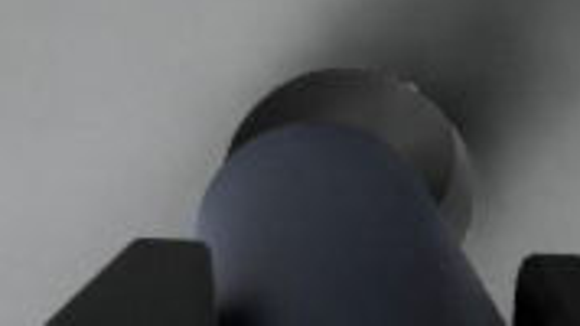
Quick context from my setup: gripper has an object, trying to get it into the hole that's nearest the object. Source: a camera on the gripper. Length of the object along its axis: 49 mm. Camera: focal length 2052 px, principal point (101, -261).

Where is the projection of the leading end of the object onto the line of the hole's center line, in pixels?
(349, 211)

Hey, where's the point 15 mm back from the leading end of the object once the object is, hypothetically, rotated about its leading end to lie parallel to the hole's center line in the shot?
(321, 308)

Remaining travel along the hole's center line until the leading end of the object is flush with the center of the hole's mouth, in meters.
Hard to tell from nearly end-on: about 0.0000 to 0.0110 m. A look from the side would settle it.

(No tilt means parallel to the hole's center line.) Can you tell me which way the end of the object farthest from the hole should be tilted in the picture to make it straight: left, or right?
Left

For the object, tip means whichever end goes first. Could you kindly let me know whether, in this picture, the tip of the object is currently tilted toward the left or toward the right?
The tip is tilted toward the left.

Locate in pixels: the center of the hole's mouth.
(347, 192)

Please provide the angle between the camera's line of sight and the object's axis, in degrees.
14°

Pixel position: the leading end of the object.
(316, 241)

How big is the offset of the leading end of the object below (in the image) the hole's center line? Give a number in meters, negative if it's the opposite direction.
0.0020

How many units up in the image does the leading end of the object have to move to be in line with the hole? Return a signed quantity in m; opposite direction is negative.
0.0020

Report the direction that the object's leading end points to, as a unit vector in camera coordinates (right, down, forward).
[0.02, 0.00, 1.00]

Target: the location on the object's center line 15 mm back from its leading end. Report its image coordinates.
(337, 303)

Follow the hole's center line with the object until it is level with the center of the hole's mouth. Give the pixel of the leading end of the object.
(315, 221)

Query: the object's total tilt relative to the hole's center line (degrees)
4°
